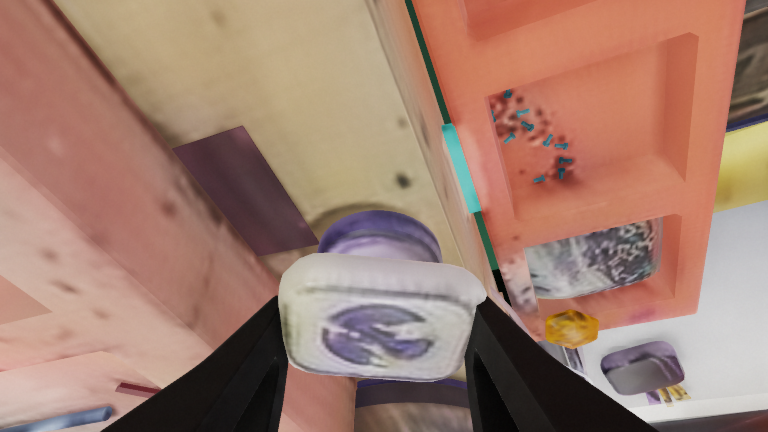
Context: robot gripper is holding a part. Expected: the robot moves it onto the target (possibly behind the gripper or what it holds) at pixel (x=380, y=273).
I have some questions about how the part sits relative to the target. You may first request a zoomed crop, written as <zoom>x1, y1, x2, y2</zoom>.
<zoom>230, 122, 540, 432</zoom>
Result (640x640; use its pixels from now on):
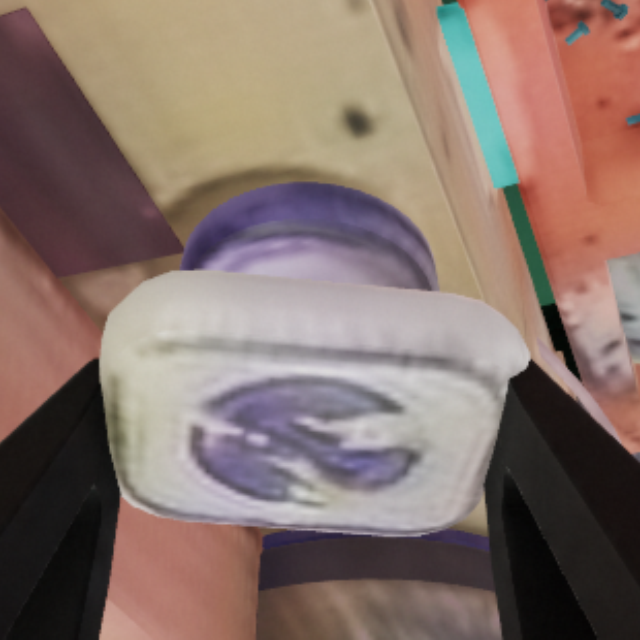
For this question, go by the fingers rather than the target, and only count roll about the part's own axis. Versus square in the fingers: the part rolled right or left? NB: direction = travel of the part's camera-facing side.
right
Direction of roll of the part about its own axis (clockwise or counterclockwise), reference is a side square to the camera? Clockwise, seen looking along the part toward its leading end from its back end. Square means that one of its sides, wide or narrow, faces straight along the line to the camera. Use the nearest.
clockwise
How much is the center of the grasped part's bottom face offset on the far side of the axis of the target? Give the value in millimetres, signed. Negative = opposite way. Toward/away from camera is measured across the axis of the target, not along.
-4
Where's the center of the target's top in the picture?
(309, 312)
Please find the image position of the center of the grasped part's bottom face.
(308, 376)
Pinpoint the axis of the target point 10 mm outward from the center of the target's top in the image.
(309, 373)
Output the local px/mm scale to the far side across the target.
4.8
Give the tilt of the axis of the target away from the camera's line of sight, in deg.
51 degrees
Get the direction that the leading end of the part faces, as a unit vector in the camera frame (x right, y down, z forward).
[0.01, -0.67, 0.74]
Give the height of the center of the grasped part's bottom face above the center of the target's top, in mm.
13 mm
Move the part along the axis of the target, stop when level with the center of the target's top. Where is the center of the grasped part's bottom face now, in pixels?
(309, 294)
